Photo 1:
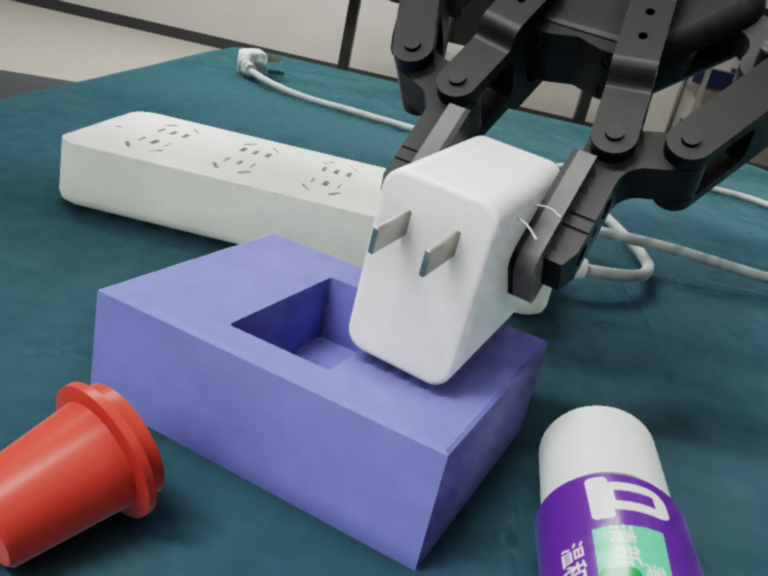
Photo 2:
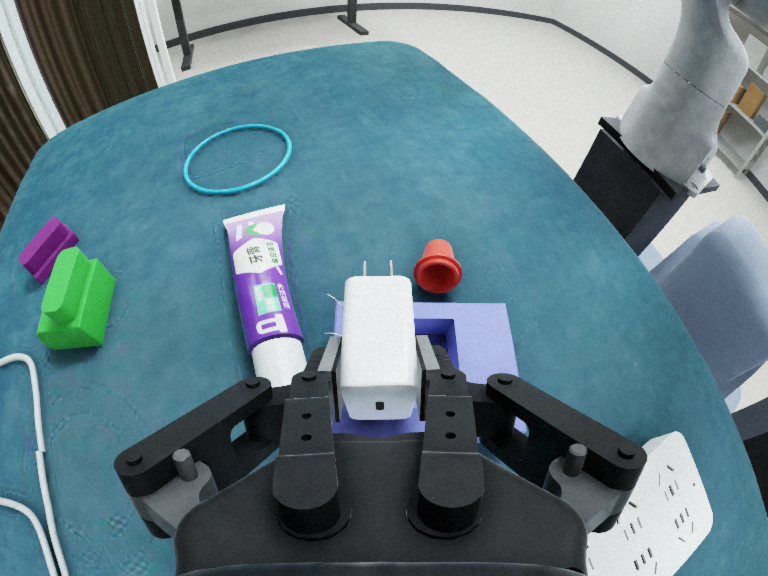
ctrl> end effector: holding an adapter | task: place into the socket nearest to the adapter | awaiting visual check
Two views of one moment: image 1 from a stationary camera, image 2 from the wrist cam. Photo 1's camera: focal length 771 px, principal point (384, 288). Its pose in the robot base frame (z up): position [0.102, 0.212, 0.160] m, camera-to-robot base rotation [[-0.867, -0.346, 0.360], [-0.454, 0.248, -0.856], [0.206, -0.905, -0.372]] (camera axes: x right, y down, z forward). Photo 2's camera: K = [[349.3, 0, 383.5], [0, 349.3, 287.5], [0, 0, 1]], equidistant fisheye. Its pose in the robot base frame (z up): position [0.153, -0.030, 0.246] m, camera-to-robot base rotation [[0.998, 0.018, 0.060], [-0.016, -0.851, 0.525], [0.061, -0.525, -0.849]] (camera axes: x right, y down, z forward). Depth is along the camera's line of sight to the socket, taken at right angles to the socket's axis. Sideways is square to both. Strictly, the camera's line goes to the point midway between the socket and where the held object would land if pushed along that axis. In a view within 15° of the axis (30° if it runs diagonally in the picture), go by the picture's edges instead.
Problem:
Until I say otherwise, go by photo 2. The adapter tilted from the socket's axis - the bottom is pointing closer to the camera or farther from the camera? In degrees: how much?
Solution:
closer, 2.9°

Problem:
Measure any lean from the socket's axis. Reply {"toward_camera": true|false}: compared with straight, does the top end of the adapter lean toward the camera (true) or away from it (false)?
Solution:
{"toward_camera": false}

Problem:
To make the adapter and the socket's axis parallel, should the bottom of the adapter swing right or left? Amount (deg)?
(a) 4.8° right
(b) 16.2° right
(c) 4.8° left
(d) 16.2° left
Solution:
c

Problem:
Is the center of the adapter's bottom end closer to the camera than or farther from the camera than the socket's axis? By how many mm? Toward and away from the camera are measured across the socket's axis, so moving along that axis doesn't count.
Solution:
closer, 18.0 mm

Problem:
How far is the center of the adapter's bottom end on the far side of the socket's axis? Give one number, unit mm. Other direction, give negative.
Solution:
-18.0

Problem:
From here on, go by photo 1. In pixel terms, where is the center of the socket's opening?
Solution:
(330, 317)

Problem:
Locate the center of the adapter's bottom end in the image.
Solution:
(434, 330)

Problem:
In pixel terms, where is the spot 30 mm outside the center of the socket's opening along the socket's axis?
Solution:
(350, 218)

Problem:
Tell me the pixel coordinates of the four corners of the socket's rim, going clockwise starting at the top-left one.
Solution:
(228, 324), (331, 277), (417, 312), (329, 370)

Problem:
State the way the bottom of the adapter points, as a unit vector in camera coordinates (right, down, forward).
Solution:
[-0.22, 0.86, 0.46]

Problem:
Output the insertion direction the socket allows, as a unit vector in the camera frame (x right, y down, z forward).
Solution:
[-0.21, 0.90, 0.37]

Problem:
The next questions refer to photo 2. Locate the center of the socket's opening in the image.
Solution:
(431, 361)

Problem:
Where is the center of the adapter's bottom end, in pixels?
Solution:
(379, 373)

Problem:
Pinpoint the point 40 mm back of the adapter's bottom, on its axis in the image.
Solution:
(378, 336)

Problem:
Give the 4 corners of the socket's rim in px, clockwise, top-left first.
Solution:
(400, 318), (453, 318), (463, 406), (404, 408)

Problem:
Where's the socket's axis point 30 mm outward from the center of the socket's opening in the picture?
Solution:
(442, 339)

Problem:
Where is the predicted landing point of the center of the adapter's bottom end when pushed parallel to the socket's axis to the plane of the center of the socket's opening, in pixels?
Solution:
(379, 375)

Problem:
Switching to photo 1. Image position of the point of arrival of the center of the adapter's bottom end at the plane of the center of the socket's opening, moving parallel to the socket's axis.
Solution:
(430, 345)

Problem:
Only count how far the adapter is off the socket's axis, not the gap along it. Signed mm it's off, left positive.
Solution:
-29.3 mm

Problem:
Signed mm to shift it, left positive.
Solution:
29.3 mm

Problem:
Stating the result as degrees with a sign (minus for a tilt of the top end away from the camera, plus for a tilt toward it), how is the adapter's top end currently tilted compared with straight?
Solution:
+5.4°
